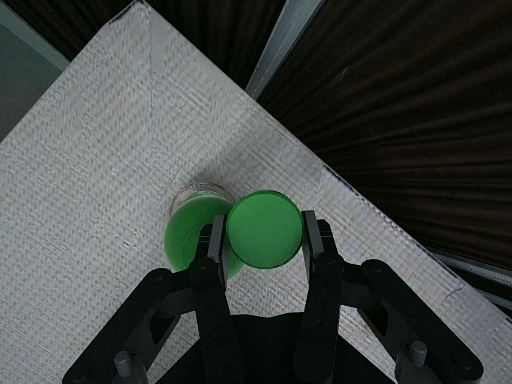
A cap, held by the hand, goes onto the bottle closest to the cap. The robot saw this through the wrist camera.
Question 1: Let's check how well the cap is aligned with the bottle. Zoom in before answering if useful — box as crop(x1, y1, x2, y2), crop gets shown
crop(80, 100, 330, 350)
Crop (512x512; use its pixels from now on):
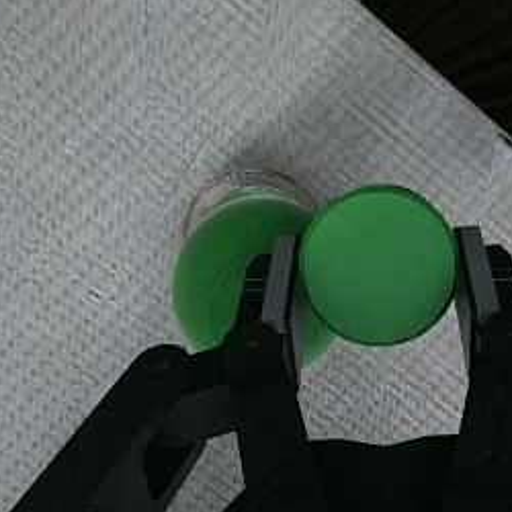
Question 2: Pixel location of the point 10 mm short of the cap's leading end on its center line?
(379, 263)
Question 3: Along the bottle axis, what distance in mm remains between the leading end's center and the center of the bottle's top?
Unclear when looking along the axis: about 8 to 33 mm. A look from the side would help.
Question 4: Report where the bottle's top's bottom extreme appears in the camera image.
(267, 371)
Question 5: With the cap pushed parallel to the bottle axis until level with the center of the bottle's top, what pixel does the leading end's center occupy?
(364, 247)
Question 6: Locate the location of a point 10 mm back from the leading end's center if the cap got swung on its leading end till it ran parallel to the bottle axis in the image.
(385, 262)
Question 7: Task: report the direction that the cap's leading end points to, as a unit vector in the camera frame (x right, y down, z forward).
[0.02, -0.05, 1.00]
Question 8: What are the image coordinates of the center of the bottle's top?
(266, 315)
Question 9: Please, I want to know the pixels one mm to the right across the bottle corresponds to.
3.4
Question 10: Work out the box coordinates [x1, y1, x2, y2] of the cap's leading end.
[304, 183, 454, 332]
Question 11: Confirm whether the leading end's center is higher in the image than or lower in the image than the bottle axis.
Higher
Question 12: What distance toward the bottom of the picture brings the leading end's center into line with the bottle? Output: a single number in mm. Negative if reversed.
19.9
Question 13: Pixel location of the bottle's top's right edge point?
(323, 314)
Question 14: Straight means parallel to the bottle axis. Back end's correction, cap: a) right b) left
a
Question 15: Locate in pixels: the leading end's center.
(379, 257)
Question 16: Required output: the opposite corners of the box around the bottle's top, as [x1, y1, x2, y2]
[209, 260, 322, 371]
